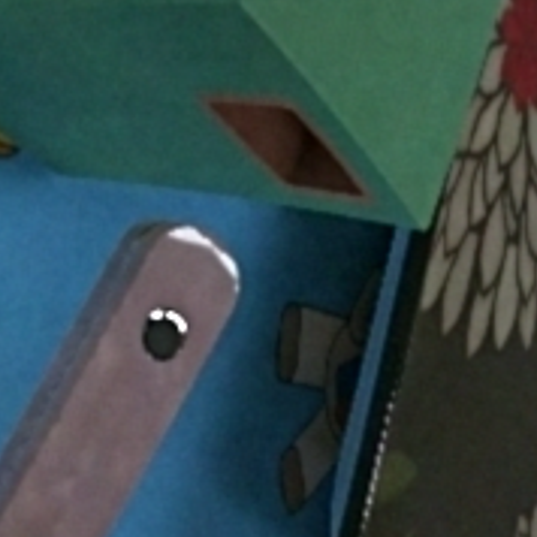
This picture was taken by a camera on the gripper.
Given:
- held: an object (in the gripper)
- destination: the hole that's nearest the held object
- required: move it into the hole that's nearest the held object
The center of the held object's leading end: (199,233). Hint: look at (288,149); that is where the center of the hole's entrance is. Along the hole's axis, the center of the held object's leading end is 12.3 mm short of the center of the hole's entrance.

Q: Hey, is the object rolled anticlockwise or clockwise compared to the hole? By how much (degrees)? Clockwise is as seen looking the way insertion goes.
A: anticlockwise, 13.1°
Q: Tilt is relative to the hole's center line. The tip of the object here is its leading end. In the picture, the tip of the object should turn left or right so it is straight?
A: left
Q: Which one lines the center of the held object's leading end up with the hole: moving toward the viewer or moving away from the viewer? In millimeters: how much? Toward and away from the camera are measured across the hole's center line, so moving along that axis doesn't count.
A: toward, 1.5 mm
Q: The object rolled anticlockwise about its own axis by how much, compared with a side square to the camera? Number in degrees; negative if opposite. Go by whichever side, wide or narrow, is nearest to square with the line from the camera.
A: -34.4
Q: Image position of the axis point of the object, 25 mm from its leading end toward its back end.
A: (86,440)
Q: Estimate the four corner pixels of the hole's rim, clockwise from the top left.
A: (203,100), (293,107), (368,198), (284,184)
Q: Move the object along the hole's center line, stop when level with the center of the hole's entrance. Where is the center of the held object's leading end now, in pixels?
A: (239,133)
